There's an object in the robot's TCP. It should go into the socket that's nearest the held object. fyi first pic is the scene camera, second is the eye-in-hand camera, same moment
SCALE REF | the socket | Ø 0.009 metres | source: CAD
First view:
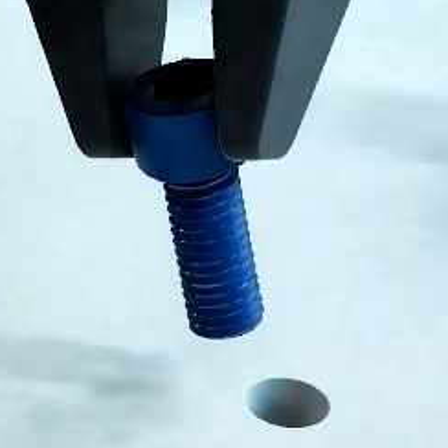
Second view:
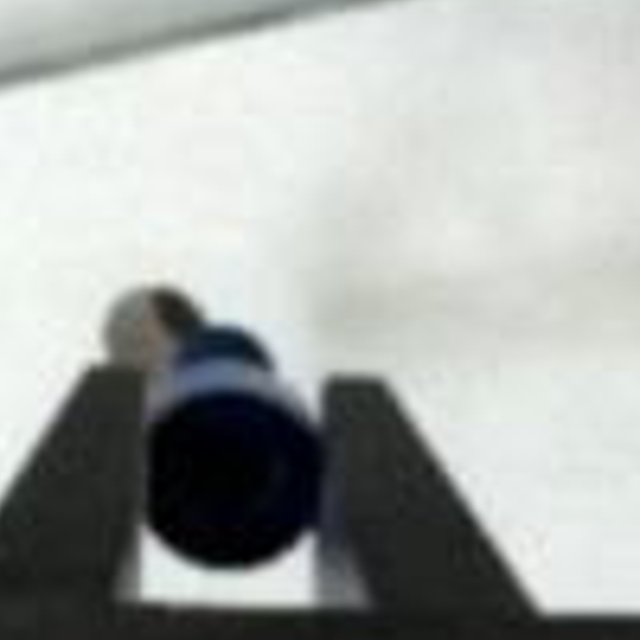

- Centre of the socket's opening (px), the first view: (287, 401)
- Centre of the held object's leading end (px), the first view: (227, 322)
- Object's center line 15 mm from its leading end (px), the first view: (205, 200)
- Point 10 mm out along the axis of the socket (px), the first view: (299, 324)
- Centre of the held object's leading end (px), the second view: (222, 375)
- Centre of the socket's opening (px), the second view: (156, 339)
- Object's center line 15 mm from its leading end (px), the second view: (223, 425)
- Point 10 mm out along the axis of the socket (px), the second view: (118, 371)
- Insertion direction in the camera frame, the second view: [0.21, -0.15, 0.96]
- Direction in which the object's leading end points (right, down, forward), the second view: [-0.06, -0.13, 0.99]
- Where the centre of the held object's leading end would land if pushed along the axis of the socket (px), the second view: (247, 349)
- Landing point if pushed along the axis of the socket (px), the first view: (218, 382)

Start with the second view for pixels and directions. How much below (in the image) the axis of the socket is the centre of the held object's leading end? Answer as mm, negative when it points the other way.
0.4

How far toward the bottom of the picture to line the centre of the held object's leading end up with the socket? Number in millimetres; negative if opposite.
-0.4

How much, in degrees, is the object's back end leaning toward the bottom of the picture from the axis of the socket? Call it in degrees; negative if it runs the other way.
-2

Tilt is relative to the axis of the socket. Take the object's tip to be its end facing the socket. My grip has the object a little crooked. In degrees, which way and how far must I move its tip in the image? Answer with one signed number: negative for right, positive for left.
-16°

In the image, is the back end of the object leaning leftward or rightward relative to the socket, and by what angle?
Rightward, 16°
